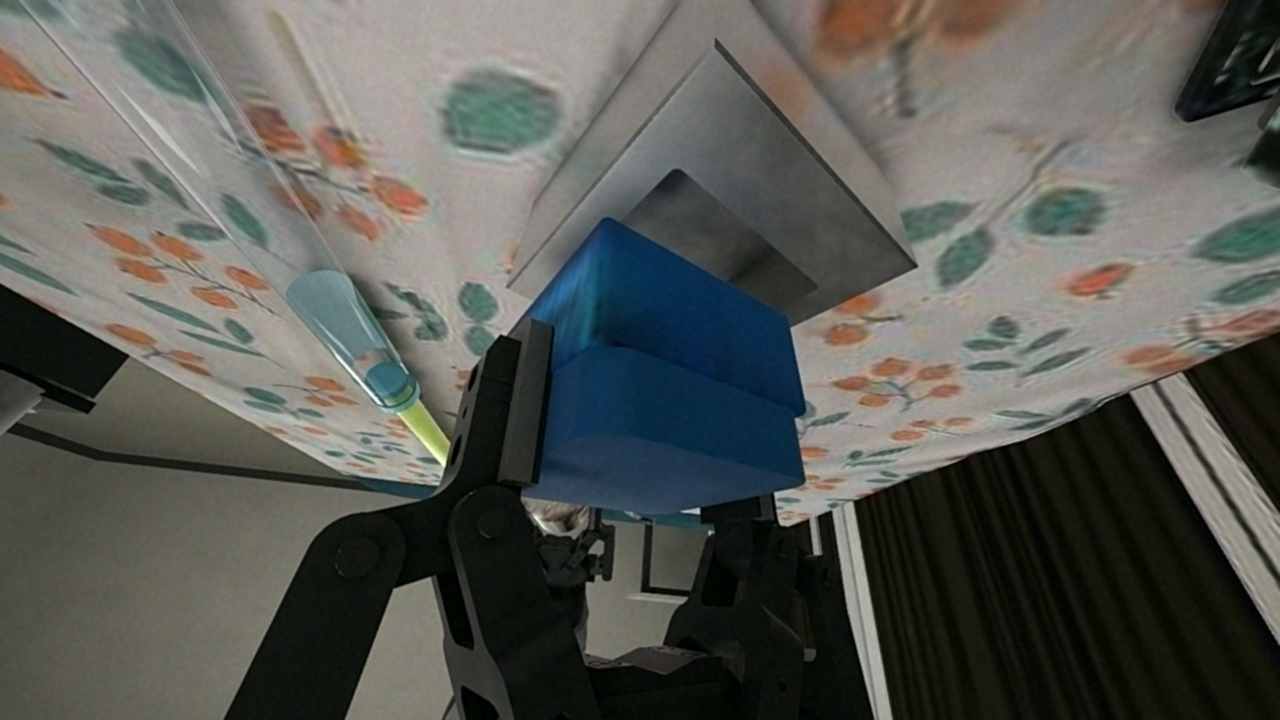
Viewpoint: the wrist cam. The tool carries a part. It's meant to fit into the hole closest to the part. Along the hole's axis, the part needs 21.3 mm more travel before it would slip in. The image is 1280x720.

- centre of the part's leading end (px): (639, 326)
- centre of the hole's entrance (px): (681, 288)
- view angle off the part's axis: 56°
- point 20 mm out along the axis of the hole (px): (679, 335)
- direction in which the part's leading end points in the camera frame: [0.01, -0.87, 0.49]
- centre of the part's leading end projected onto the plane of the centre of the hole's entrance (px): (644, 274)

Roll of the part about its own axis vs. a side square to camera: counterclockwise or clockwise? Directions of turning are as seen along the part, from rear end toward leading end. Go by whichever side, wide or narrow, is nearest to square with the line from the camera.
clockwise

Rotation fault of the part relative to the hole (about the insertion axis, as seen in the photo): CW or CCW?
CCW

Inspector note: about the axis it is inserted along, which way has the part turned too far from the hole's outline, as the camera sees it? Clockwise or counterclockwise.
counterclockwise

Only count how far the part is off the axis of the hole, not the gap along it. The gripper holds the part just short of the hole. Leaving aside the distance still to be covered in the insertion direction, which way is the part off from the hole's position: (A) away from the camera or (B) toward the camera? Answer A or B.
B

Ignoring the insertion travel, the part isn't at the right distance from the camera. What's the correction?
Move it farther from the camera.

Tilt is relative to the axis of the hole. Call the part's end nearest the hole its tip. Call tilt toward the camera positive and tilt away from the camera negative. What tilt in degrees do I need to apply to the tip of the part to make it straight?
-2°

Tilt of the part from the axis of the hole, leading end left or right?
left

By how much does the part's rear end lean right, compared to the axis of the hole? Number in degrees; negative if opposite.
+4
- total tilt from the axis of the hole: 4°
